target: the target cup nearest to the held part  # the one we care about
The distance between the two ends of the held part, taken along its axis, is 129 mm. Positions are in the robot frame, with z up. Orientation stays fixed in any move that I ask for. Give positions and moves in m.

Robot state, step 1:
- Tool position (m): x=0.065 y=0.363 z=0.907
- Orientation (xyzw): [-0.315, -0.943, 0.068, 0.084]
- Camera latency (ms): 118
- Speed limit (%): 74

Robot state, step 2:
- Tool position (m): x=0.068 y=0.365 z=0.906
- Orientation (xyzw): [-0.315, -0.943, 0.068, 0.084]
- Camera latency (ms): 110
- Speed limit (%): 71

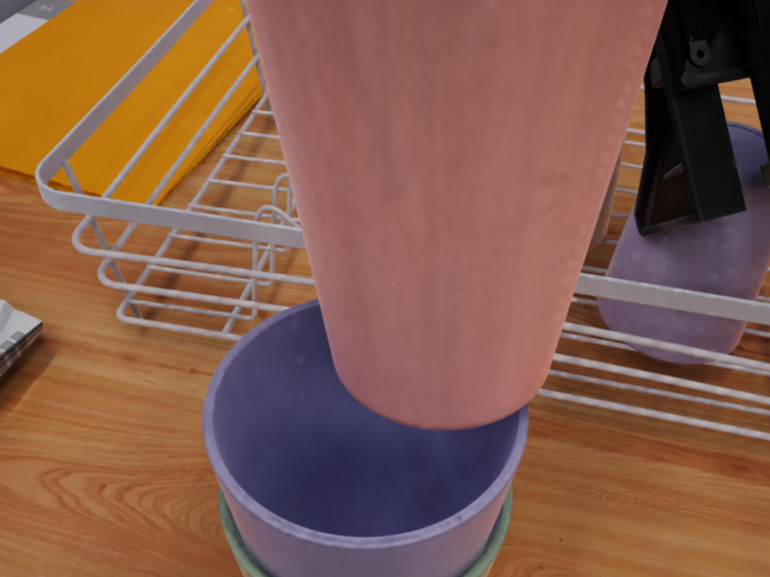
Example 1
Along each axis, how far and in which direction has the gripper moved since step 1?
x=0.003 y=0.002 z=-0.001
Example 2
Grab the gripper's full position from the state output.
x=0.068 y=0.365 z=0.906
